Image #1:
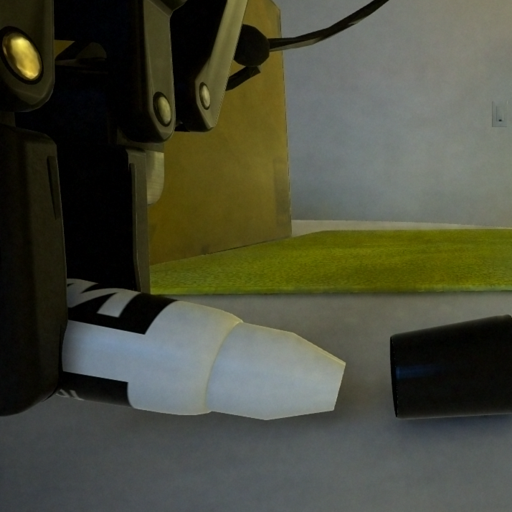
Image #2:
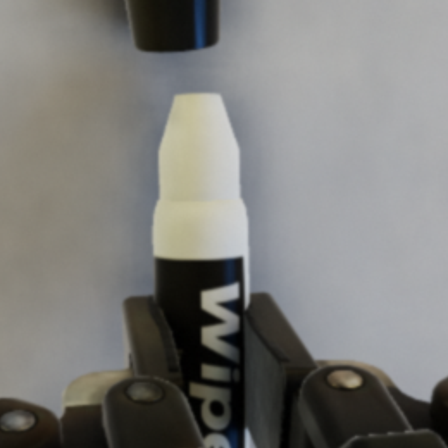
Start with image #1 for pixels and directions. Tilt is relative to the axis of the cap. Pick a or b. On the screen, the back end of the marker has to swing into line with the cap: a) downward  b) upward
a
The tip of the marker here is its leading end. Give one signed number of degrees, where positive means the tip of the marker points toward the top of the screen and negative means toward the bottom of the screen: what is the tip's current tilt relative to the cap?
-17
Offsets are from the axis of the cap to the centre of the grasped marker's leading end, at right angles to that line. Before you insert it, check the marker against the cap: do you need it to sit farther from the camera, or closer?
Farther
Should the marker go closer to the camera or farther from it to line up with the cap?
Farther
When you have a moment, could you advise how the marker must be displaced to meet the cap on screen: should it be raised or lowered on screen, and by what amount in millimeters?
Raised, 0.6 mm
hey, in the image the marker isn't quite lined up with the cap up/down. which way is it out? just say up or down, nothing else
down
